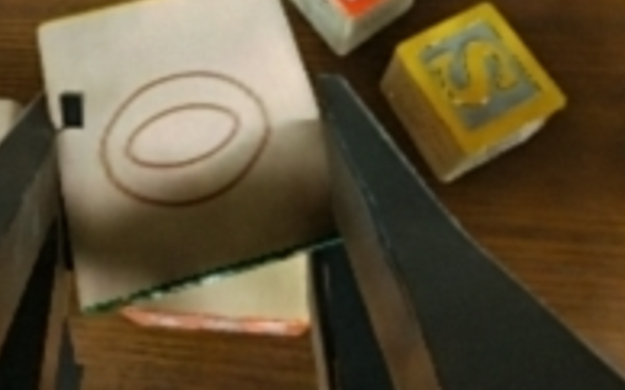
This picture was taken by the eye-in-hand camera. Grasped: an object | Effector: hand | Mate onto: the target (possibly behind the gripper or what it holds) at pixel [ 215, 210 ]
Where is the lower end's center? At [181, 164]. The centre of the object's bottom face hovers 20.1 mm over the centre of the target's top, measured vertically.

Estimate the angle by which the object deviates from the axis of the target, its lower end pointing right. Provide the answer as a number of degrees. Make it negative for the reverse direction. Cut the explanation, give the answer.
-5

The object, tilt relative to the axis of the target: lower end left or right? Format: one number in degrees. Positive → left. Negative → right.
5

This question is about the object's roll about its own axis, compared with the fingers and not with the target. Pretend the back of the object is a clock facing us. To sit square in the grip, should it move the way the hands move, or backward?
It should move the way the hands move, 15°.

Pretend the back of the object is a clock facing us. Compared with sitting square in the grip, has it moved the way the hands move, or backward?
It has moved backward, 15°.

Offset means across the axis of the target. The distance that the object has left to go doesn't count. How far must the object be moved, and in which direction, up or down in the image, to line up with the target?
2.6 mm down

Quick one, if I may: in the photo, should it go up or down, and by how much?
Down, 2.6 mm

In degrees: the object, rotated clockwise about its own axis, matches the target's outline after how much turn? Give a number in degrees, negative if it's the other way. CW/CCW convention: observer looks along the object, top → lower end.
17

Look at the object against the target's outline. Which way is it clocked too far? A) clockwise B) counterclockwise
B

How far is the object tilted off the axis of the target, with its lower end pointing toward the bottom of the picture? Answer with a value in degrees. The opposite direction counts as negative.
-4

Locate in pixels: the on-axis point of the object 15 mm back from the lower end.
[184, 144]

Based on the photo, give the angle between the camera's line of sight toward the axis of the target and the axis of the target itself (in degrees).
10

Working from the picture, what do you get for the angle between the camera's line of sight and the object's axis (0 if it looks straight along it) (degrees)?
9

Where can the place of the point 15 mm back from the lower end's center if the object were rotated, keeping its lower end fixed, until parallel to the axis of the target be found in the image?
[174, 137]

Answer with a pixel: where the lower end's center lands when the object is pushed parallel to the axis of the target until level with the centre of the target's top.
[189, 193]
